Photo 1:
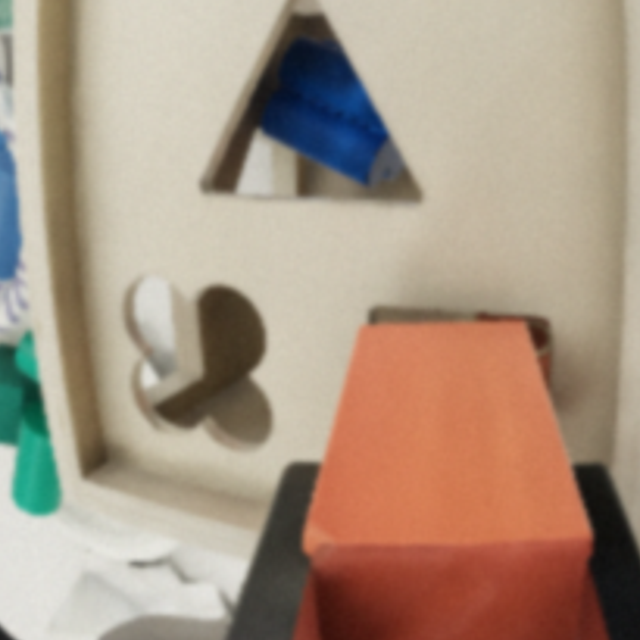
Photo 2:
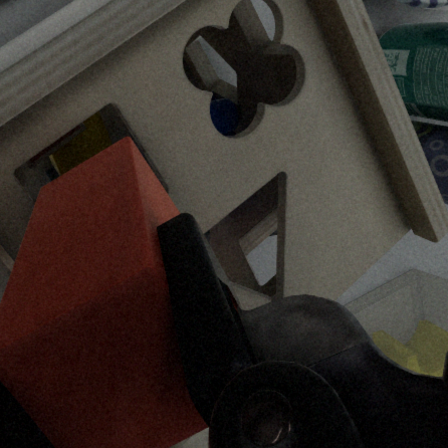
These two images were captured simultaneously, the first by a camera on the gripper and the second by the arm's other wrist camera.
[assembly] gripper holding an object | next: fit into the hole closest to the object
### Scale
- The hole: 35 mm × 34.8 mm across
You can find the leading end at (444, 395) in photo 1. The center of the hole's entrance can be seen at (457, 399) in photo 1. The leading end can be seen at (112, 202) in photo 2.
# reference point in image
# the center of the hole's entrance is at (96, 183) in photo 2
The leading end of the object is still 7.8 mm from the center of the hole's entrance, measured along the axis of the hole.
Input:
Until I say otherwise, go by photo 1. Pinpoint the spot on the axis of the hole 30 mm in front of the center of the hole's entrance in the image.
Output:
(404, 474)
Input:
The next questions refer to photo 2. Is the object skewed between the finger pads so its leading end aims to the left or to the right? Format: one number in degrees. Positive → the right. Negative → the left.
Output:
0
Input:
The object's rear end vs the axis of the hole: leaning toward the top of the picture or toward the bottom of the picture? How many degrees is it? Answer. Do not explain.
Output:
6° down
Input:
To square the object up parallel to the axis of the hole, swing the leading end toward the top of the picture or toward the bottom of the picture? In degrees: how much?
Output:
6° down
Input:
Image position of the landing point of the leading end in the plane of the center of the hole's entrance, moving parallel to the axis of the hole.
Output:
(104, 193)
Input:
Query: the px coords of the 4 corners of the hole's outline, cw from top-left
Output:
(10, 172), (113, 100), (171, 192), (79, 264)
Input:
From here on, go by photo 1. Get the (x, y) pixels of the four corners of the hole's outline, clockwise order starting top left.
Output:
(368, 304), (551, 317), (545, 487), (375, 465)
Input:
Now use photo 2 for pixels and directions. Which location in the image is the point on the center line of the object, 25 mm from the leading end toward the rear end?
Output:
(112, 252)
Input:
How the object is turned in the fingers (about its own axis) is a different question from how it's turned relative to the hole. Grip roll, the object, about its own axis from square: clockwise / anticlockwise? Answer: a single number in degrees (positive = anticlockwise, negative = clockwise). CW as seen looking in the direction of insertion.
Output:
+2
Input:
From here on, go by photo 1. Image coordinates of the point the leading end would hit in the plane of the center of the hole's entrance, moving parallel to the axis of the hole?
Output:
(456, 379)
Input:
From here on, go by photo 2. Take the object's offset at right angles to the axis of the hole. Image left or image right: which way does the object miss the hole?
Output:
Image right
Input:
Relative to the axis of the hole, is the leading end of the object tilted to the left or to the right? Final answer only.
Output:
Right
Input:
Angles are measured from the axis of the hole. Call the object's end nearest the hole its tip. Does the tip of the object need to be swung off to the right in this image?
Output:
No.
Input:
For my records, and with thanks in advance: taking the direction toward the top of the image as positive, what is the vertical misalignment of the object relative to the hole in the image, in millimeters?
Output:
-3 mm
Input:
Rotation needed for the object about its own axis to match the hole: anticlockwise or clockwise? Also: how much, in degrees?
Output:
1° clockwise
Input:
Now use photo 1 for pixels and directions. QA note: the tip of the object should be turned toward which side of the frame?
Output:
Right
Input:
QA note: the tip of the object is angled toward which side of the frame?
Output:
Left
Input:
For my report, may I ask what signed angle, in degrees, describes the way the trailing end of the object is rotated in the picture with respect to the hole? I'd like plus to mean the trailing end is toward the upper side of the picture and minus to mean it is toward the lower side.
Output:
-4°
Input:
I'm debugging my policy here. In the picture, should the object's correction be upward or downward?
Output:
Downward
